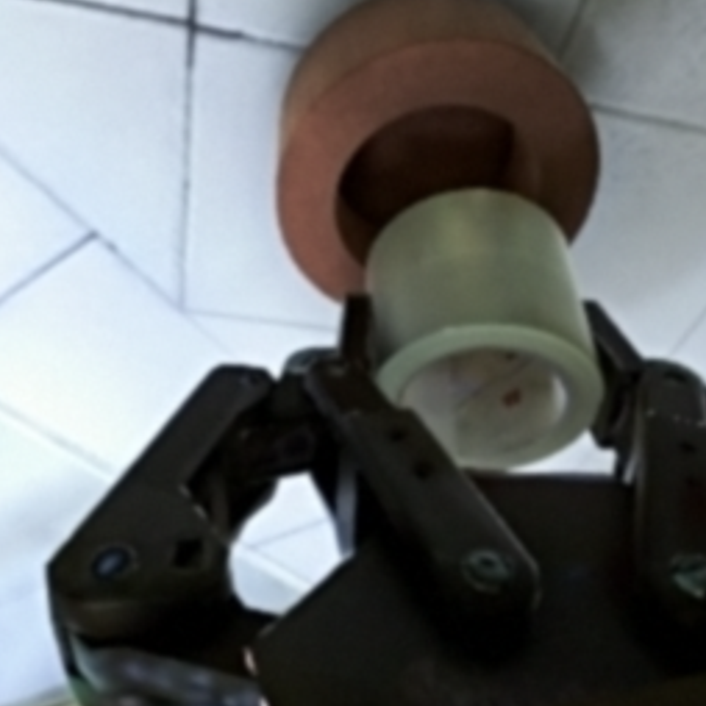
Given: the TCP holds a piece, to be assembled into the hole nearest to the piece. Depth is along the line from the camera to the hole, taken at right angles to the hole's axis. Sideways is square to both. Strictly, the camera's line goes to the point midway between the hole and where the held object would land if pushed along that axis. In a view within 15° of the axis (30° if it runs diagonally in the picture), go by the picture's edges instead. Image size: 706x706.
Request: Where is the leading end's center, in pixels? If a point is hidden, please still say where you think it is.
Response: x=464, y=274
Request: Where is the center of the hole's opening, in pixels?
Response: x=436, y=206
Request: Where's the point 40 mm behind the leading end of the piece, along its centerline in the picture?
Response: x=477, y=382
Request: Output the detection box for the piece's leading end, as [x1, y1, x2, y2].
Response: [366, 189, 567, 342]
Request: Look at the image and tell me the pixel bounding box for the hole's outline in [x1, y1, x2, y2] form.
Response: [334, 104, 539, 286]
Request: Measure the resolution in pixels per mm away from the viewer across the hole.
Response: 3.0
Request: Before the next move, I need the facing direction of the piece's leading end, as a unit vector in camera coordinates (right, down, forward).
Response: [0.05, -0.73, 0.68]
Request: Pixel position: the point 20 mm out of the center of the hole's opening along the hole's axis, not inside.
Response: x=449, y=248
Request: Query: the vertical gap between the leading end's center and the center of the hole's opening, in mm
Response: 10 mm
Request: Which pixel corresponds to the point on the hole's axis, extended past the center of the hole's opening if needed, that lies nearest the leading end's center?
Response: x=442, y=226
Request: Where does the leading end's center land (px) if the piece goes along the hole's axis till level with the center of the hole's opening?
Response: x=458, y=253
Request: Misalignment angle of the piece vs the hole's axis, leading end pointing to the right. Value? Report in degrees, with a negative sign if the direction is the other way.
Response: 7
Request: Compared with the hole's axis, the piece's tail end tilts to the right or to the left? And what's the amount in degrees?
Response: Left, 7°
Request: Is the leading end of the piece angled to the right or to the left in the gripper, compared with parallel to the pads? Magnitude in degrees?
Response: 0°
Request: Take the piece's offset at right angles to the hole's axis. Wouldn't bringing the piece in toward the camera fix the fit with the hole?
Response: Yes
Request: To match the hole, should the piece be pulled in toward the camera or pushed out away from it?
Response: Pulled in
